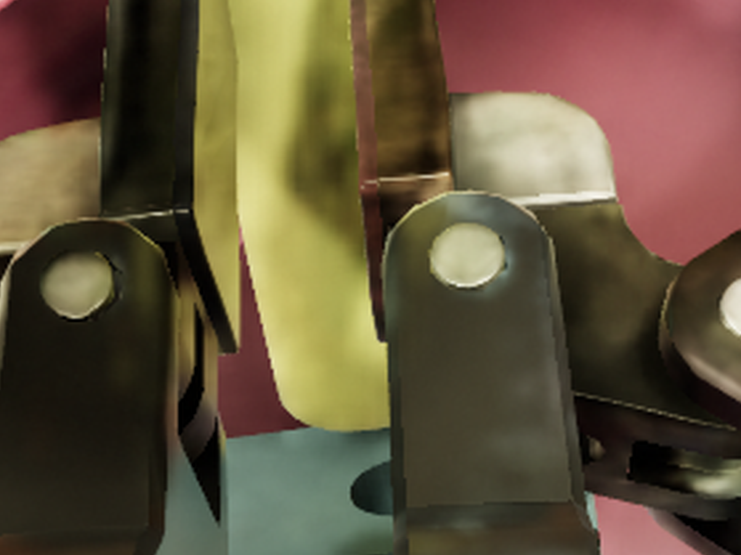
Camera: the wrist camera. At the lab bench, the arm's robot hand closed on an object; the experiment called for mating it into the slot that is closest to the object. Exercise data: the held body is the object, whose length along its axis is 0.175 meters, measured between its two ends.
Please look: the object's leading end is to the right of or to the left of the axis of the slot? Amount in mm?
6.4 mm left
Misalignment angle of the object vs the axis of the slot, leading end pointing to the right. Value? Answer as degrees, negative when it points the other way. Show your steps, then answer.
Leading end at (366, 421)
50 mm back along its center line: (314, 126)
If it were straight, that would be at (281, 113)
The difference has a component of 28.9 px to the right
At about 9.8 px/mm, that's 28.9 / 9.8 = 2.9 mm
Its rear end leans asin(2.9 / 50) = 3° that way, so its leading end points to the left
Final answer: -3
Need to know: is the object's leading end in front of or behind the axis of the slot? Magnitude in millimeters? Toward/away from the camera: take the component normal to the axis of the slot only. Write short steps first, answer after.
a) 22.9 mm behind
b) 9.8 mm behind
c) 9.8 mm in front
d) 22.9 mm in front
Leading end at (366, 421), slot at (433, 481)
Gap along the axis ≈ 3.0 mm
Pushed straight in, it lands at (370, 436)
Its miss has a component of 59.6 px away from the viewer
Scale that way ≈ 6.09 px/mm
Offset = 59.6 / 6.09 = 9.8 mm
Final answer: b
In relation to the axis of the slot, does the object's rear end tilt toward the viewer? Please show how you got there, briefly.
Leading end at (366, 421)
50 mm back along its center line: (314, 126)
If it were straight, that would be at (281, 113)
The difference has a component of 19.2 px toward the viewer
At about 5.96 px/mm, that's 19.2 / 5.96 = 3.2 mm
Its rear end leans asin(3.2 / 50) = 4° that way, so its leading end points away from the viewer
Final answer: yes
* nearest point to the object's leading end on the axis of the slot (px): (430, 466)
